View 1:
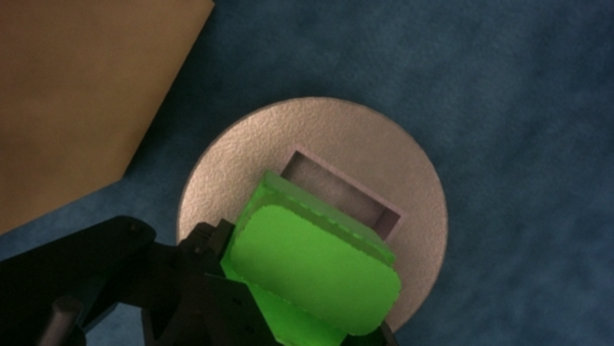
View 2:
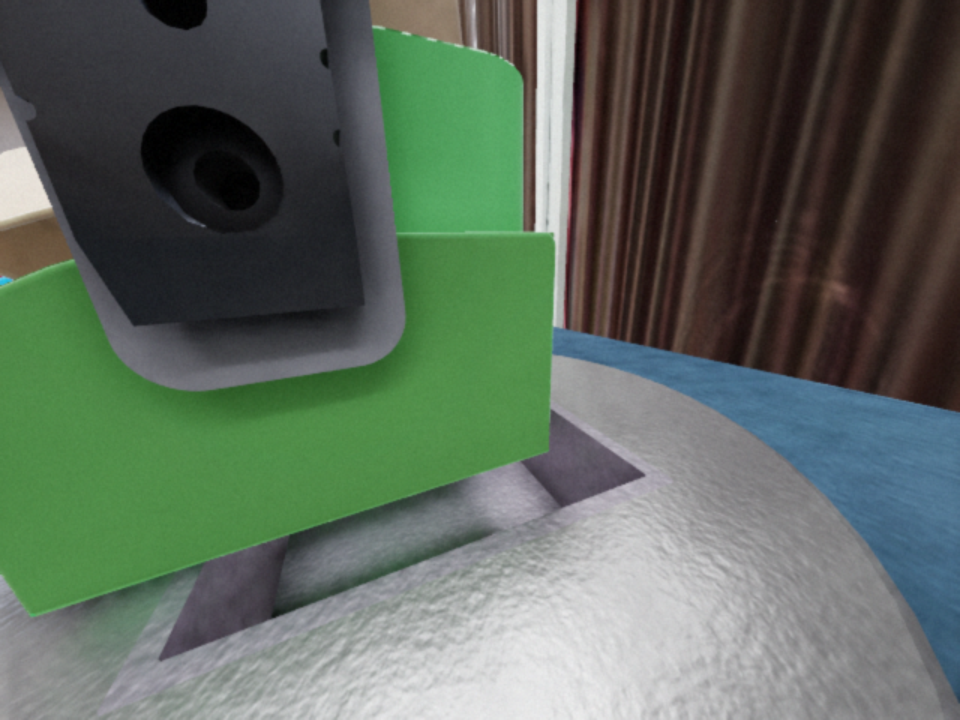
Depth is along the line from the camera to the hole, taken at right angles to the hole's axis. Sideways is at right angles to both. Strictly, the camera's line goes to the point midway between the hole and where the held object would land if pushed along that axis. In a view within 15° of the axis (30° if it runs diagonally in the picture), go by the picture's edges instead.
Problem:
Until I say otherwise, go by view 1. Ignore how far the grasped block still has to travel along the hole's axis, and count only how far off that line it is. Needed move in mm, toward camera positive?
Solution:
5.2 mm
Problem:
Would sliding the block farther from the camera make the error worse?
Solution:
Yes
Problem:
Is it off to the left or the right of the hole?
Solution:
left
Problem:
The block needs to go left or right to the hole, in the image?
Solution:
Right
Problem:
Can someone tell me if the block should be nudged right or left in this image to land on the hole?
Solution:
It should be nudged right.
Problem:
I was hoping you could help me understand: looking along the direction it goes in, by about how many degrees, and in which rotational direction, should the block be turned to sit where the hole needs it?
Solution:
1.5° clockwise
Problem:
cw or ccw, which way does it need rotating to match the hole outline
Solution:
cw
